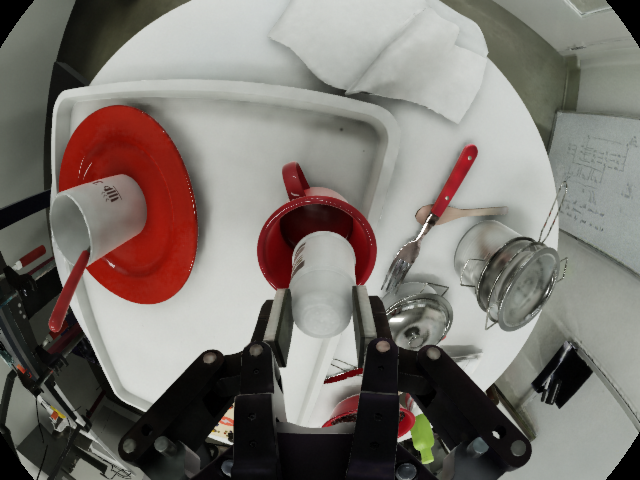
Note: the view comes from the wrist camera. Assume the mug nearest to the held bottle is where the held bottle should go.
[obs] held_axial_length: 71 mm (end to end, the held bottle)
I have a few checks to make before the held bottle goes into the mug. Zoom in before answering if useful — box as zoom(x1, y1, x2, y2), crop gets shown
zoom(240, 130, 470, 360)
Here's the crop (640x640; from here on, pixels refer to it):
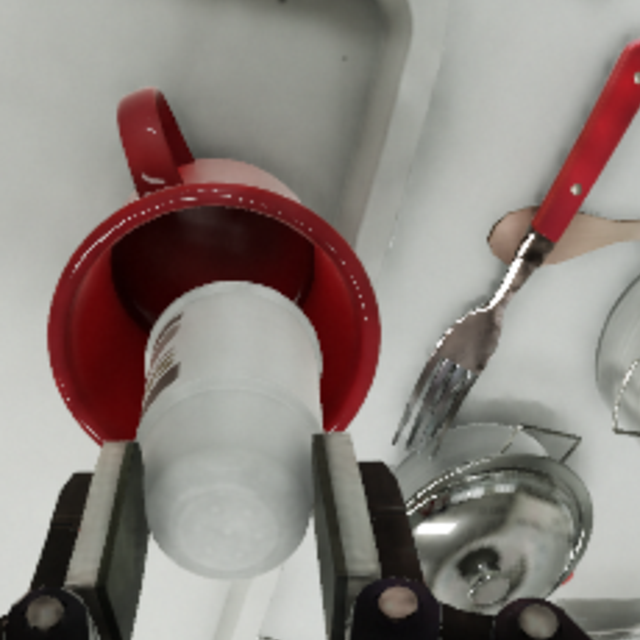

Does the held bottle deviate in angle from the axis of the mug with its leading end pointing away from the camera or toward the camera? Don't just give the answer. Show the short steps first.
If it were straight, the held bottle would be seen about 26° from end-on
It's seen about 24° from end-on
Its rear end leans 26 - 24 = 2° toward the camera, so its leading end points away from the camera
Answer: away

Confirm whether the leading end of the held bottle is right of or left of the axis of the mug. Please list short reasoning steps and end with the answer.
Leading end at (233, 364), mug at (215, 353)
Gap along the axis ≈ 6.6 mm
Pushed straight in, it lands at (233, 353)
Its miss has a component of 18.1 px right
Scale that way ≈ 3.73 px/mm
Offset = 18.1 / 3.73 = 4.9 mm
Answer: right
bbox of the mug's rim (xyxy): [67, 206, 365, 476]
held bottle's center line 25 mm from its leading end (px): (231, 409)
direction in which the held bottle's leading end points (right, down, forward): [0.03, -0.34, 0.94]
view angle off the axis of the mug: 25 degrees
